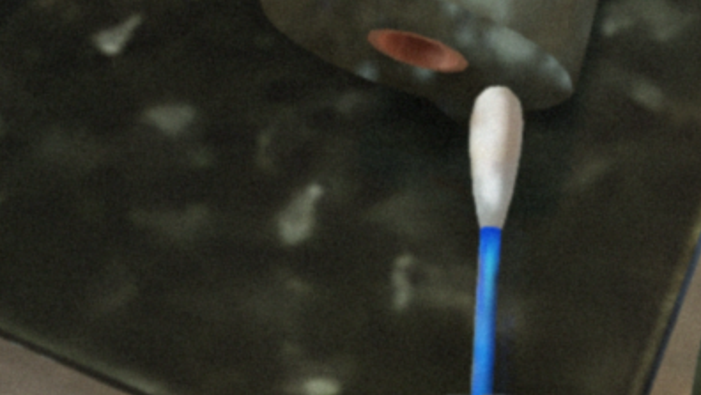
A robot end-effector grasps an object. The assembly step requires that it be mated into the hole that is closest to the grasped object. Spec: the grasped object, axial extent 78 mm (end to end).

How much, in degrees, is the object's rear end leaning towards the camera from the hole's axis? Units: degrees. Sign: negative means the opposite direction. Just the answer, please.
7
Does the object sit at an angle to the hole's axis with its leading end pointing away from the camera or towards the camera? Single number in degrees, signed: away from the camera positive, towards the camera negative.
7
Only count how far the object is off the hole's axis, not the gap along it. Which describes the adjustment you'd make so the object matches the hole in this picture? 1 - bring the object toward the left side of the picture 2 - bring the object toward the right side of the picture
1
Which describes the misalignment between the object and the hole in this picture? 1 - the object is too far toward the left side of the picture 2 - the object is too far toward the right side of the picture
2
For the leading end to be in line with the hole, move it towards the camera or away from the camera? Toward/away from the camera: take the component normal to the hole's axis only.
Away
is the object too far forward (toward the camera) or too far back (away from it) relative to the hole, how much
too far forward, 5 mm
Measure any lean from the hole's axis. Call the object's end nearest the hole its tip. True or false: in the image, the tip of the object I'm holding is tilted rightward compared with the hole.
False
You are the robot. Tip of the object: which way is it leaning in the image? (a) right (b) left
b
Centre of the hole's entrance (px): [417, 51]
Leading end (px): [498, 88]
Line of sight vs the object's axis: 67°
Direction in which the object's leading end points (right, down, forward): [0.02, -0.92, 0.40]
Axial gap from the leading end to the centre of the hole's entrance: 3 mm
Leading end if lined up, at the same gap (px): [410, 74]
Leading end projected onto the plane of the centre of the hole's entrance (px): [505, 64]
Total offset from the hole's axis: 11 mm
